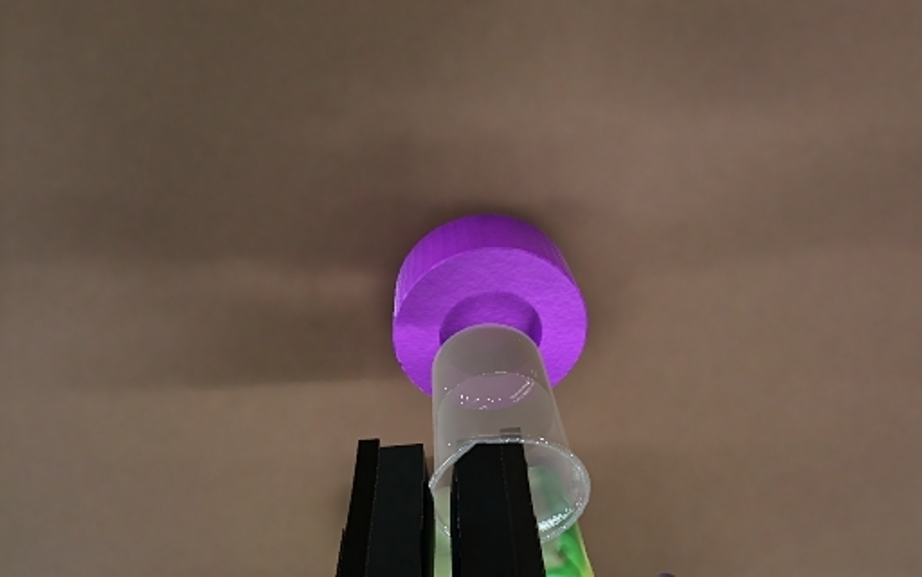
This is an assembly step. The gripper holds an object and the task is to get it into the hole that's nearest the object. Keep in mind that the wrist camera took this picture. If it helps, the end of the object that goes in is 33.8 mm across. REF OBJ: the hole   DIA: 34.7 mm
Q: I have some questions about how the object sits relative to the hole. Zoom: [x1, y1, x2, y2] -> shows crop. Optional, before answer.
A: [360, 160, 640, 440]
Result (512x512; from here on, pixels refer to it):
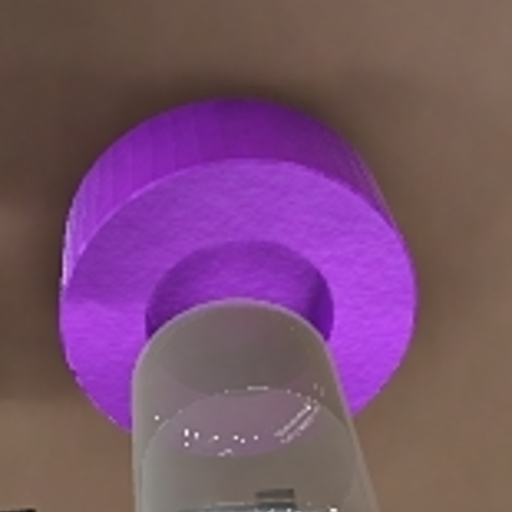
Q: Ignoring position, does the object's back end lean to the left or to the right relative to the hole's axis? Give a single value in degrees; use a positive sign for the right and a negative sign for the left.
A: 0.1
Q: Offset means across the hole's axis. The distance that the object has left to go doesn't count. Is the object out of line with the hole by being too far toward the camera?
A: Yes
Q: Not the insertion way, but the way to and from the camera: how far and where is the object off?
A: 2.4 mm too close to the camera
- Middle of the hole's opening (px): (240, 321)
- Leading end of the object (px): (232, 373)
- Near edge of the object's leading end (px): (218, 295)
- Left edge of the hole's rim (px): (146, 337)
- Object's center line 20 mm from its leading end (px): (245, 455)
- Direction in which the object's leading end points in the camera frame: [-0.06, -0.50, 0.86]
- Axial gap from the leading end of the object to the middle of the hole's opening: 17.7 mm
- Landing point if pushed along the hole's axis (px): (222, 313)
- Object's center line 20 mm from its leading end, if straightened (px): (245, 454)
